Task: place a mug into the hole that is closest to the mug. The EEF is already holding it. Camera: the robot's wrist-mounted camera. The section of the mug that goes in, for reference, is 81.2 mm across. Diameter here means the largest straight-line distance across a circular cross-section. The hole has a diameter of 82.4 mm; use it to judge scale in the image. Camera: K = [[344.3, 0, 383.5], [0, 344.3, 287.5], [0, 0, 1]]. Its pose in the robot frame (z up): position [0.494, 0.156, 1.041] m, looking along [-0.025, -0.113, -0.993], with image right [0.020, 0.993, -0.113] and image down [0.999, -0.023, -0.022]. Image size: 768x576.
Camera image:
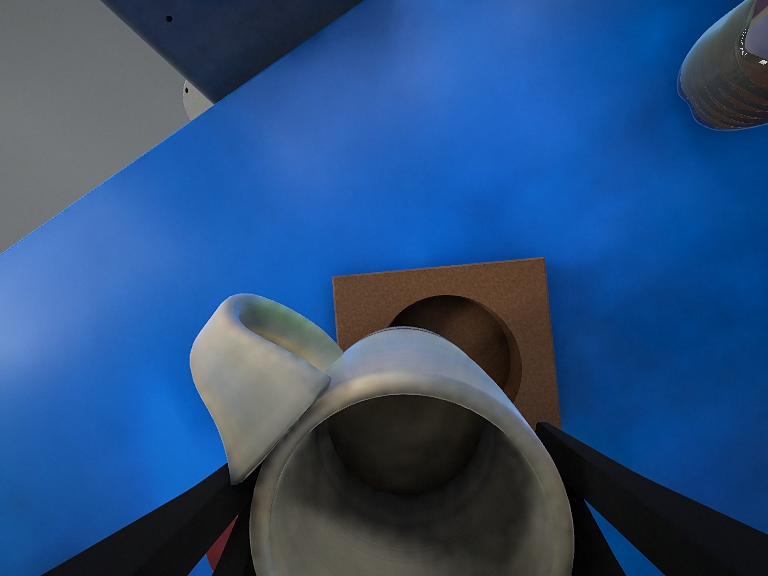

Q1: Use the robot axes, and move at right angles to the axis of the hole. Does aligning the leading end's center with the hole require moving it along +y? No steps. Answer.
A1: yes
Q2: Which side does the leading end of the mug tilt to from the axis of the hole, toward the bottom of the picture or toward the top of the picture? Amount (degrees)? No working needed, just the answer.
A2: down, 1°
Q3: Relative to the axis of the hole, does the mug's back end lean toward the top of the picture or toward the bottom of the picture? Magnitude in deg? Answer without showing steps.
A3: up, 1°
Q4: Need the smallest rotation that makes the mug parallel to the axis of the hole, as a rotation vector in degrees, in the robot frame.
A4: [5, 1, 0]
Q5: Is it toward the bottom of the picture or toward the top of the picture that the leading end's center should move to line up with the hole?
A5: up
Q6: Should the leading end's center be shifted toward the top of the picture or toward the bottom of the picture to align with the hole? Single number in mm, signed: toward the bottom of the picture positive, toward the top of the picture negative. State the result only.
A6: -15.3
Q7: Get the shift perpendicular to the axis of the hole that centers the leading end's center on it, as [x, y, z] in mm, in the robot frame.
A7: [-14.8, 24.2, 0.0]
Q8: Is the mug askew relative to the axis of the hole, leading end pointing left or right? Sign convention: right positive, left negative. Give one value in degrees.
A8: -5
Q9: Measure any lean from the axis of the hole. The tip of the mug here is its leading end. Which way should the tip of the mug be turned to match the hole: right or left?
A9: Right
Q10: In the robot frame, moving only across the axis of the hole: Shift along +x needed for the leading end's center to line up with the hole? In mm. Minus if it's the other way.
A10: -14.8
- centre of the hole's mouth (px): [447, 366]
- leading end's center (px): [403, 404]
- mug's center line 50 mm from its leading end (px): [407, 444]
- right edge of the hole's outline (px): [522, 368]
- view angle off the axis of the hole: 12°
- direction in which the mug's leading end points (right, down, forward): [0.03, 0.04, 1.00]
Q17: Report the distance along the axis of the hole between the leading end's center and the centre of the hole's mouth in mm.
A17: Can't tell exactly when looking along the axis: about 15 to 37 mm. A side view would settle it.
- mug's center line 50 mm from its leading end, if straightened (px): [396, 446]
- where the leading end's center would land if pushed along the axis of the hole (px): [406, 391]
